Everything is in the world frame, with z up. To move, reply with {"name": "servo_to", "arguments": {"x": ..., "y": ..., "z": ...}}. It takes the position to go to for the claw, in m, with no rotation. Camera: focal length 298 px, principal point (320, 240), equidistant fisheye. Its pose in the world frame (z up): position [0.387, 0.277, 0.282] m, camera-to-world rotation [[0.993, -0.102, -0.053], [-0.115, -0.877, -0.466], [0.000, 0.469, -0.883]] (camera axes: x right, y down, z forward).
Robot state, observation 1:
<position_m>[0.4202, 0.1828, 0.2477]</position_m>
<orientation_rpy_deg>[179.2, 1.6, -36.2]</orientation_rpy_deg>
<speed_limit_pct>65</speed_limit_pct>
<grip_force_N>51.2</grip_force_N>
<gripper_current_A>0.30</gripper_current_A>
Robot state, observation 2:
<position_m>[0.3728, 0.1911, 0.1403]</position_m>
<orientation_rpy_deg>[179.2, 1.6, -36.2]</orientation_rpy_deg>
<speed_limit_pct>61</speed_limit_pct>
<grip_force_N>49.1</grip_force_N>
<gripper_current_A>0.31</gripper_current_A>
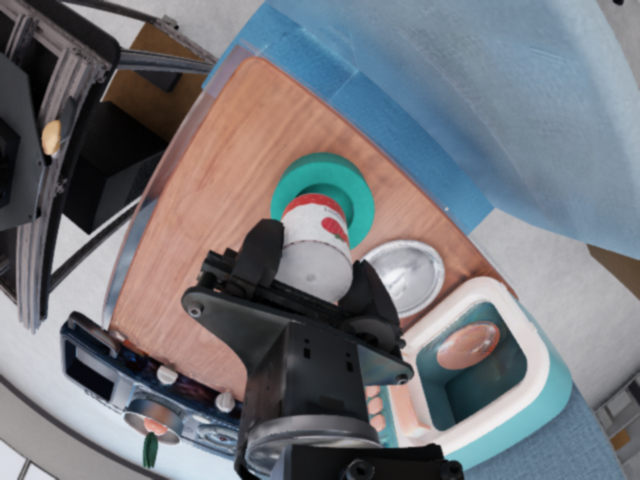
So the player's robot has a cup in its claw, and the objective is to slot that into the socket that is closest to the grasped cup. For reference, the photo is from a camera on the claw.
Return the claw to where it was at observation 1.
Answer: {"name": "servo_to", "arguments": {"x": 0.4202, "y": 0.1828, "z": 0.2477}}
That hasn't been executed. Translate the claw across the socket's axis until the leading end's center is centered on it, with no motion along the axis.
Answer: {"name": "servo_to", "arguments": {"x": 0.3789, "y": 0.1897, "z": 0.1403}}
